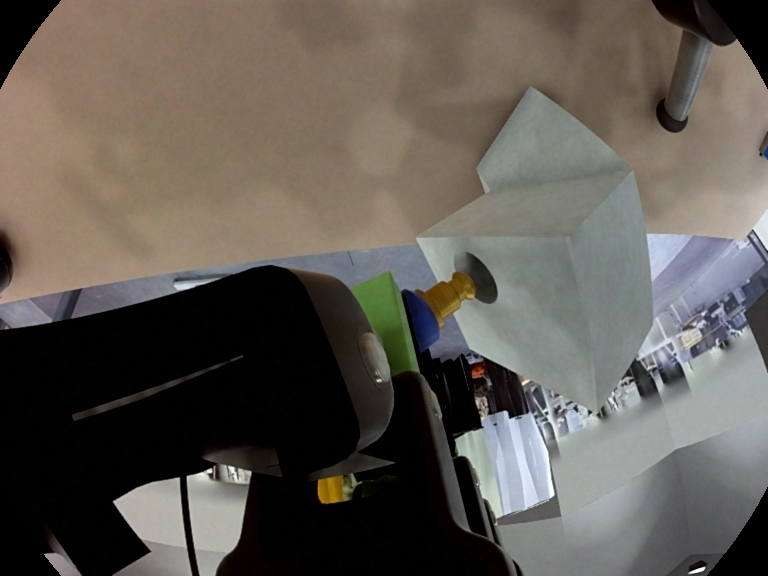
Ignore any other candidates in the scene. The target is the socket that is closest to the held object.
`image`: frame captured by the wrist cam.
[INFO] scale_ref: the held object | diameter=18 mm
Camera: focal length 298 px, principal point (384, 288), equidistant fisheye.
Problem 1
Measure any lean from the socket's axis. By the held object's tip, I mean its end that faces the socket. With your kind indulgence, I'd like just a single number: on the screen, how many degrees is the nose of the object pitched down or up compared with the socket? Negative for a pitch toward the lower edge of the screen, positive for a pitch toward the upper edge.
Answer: -2°
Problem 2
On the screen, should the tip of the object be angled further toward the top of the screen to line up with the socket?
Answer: Yes
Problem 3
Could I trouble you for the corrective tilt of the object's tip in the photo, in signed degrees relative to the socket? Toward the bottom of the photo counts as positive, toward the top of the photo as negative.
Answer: -2°
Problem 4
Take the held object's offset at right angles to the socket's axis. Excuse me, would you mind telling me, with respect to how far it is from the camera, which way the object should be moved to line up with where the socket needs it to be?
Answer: Farther from the camera
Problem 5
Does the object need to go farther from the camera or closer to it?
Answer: Farther from the camera, by 2.1 mm.
